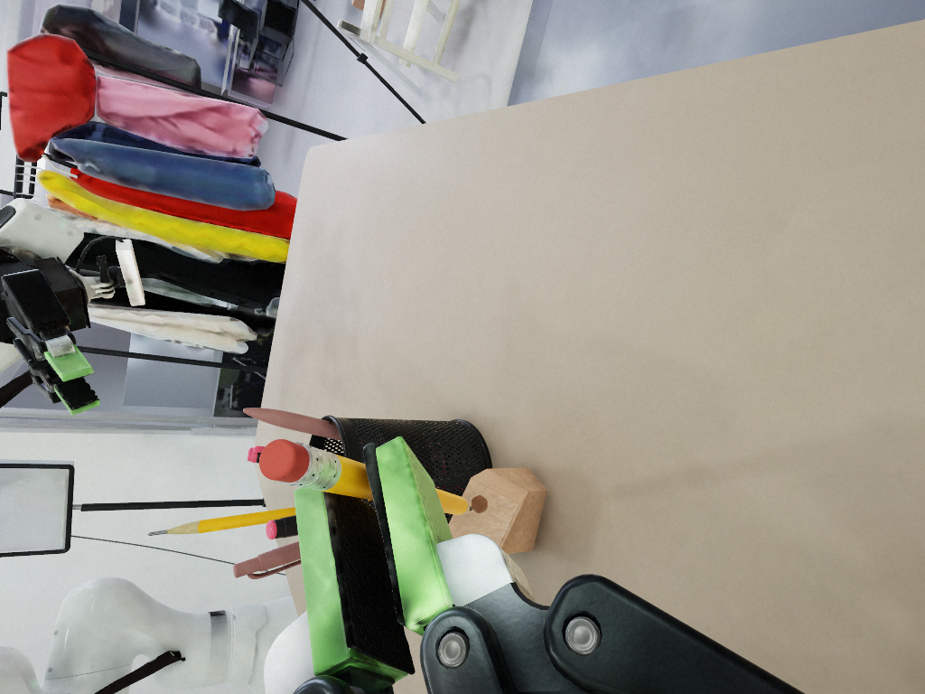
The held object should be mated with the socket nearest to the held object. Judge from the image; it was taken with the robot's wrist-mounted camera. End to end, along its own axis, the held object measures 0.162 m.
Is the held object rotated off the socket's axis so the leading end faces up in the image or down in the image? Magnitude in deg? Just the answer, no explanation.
down, 12 deg
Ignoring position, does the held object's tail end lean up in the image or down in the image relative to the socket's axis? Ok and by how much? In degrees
up, 12 deg
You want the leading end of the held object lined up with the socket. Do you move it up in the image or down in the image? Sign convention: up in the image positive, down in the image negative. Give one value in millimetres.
1.7
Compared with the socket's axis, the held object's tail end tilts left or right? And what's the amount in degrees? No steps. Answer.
0 deg
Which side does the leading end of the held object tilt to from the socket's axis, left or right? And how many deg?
0 deg
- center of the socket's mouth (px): (479, 504)
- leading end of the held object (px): (471, 508)
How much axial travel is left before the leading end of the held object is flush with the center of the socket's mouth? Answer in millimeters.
Unclear when looking along the axis: probably 0 to 23 mm. A look from the side would settle it.
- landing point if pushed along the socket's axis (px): (472, 507)
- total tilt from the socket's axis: 12 deg
